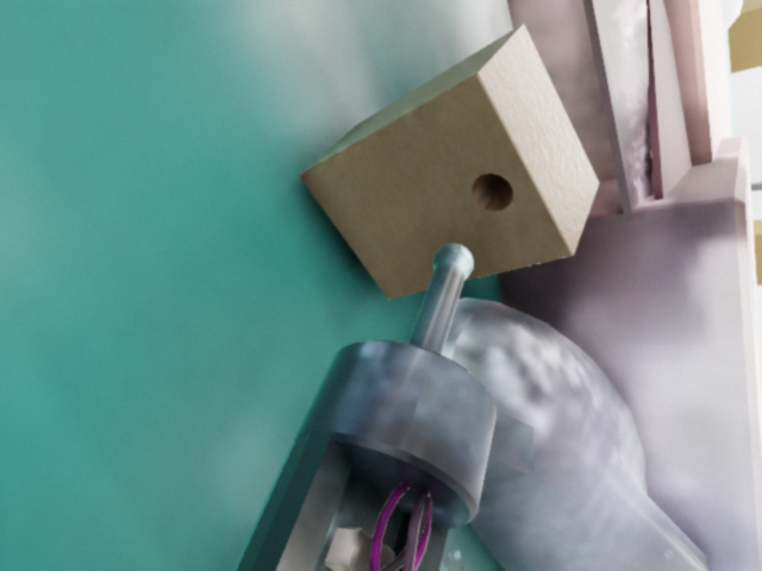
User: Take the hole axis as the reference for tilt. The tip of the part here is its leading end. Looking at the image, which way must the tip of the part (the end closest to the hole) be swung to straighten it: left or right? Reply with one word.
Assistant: right
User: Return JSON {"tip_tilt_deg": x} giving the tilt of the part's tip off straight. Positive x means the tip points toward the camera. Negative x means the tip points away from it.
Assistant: {"tip_tilt_deg": 2}
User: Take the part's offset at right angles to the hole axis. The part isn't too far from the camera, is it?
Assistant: Yes, it is.
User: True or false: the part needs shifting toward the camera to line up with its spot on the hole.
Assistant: True
